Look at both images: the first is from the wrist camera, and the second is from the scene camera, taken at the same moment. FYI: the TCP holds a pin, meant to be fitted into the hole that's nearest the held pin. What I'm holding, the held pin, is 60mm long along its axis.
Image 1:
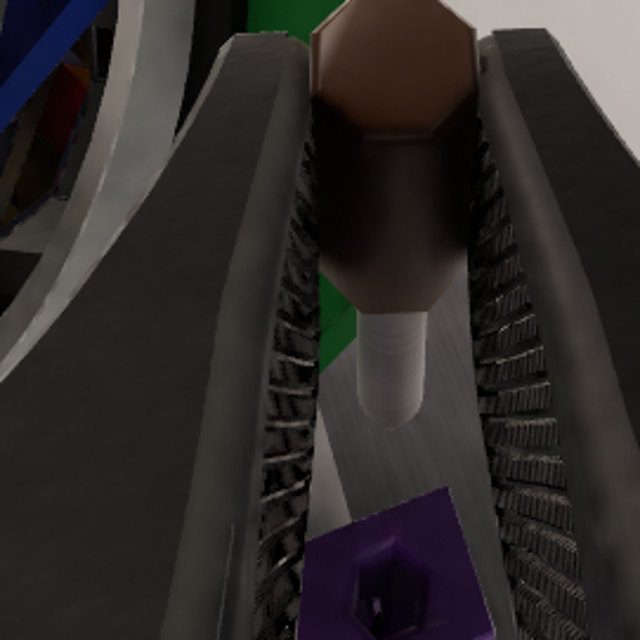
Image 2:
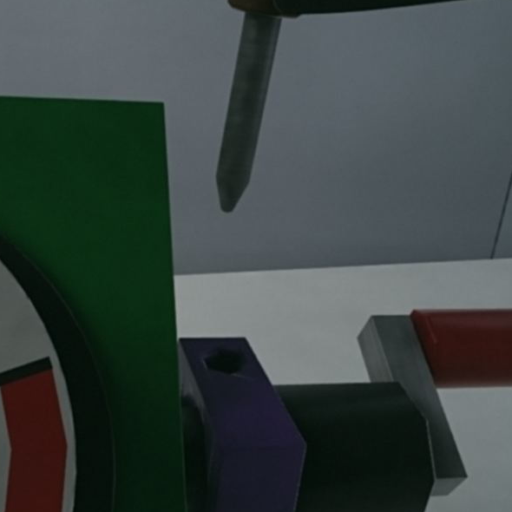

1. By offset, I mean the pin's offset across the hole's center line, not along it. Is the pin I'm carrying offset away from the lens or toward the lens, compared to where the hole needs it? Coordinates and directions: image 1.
It's offset away from the lens.
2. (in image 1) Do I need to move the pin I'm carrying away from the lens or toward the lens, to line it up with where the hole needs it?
I need to move it toward the lens.
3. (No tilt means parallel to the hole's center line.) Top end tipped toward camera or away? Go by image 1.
toward
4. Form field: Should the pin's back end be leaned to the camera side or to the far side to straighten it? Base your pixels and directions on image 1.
The back end should be leaned 4° to the far side.
